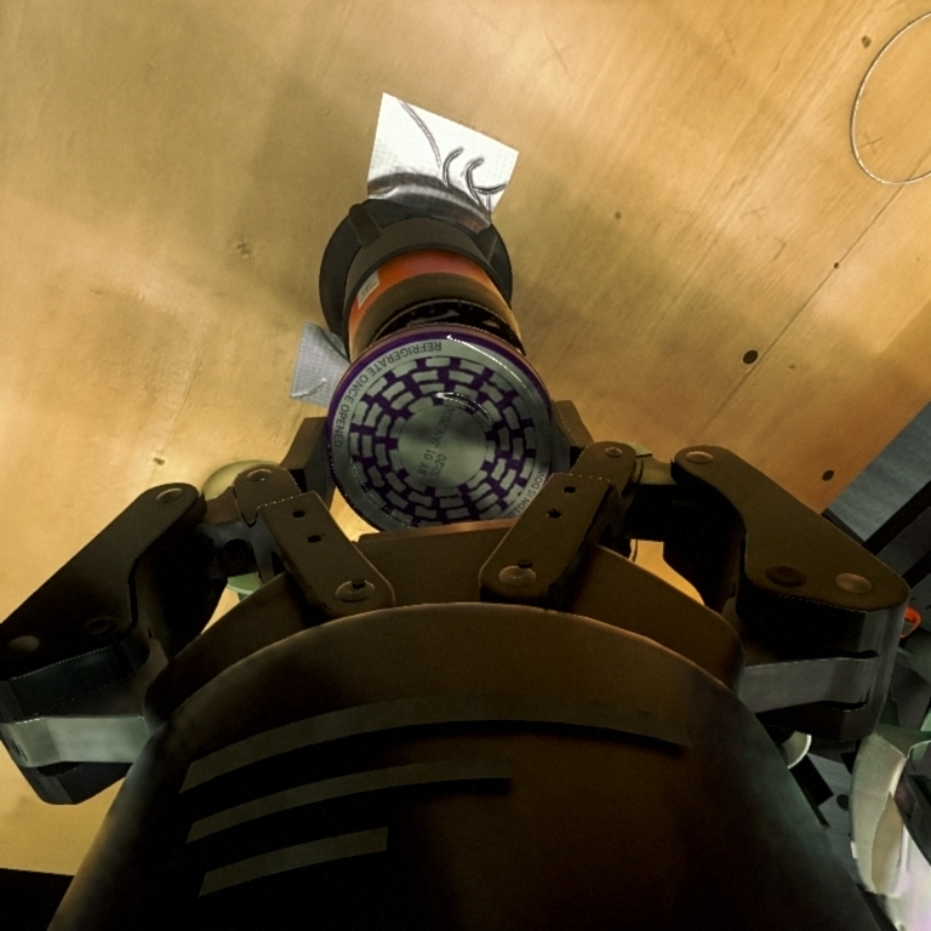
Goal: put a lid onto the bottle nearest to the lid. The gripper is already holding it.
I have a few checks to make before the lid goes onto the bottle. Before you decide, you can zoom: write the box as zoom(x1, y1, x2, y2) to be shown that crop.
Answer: zoom(280, 130, 730, 580)
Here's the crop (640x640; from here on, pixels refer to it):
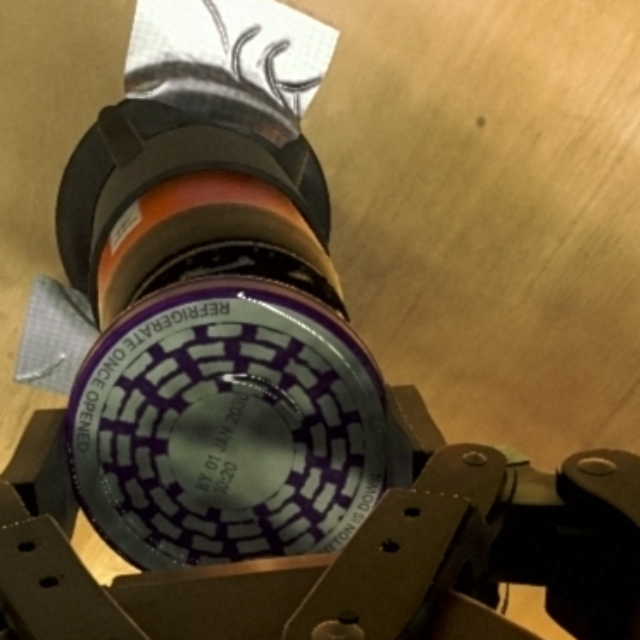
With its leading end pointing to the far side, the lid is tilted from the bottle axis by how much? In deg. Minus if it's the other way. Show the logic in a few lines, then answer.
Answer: Leading end at [230, 438]
10 mm back along its center line: [231, 456]
If it were straight, that would be at [237, 463]
The difference has a component of 7.3 px to the near side
At about 4.34 px/mm, that's 7.3 / 4.34 = 1.7 mm
Its rear end leans asin(1.7 / 10) = 10° that way, so its leading end points to the far side
So: 10
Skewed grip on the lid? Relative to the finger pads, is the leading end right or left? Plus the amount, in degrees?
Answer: 0°
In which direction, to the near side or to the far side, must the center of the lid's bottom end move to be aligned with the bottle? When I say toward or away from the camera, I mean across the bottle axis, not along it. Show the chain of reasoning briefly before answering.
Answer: Leading end at [230, 438], bottle at [241, 377]
Gap along the axis ≈ 49.0 mm
Pushed straight on, it lands at [205, 344]
Its miss has a component of 42.3 px to the near side
Scale that way ≈ 3.57 px/mm
Offset = 42.3 / 3.57 = 11.8 mm
So: Far side
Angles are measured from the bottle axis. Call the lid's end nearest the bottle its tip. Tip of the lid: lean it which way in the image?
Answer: Left
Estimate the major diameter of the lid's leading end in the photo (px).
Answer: 326 px
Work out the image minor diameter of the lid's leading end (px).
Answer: 304 px
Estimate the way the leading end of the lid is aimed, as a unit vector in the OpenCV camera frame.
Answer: [-0.04, -0.40, 0.92]
